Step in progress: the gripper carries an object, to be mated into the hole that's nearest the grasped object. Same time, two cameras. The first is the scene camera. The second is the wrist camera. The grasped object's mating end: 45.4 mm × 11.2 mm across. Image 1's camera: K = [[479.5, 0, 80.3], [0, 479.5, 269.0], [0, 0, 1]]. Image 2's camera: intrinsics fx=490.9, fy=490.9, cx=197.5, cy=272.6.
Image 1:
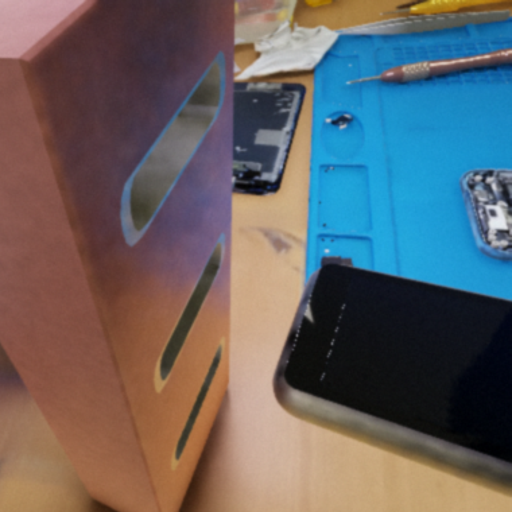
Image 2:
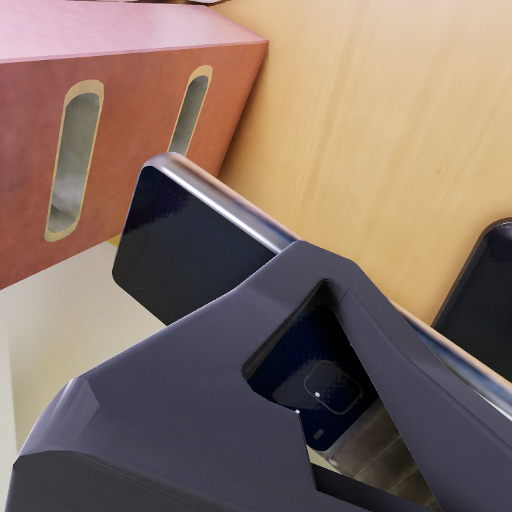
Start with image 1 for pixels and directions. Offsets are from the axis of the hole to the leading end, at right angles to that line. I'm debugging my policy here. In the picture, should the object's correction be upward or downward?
Downward

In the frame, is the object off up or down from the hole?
up

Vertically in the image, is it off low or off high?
High

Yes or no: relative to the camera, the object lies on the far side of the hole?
No
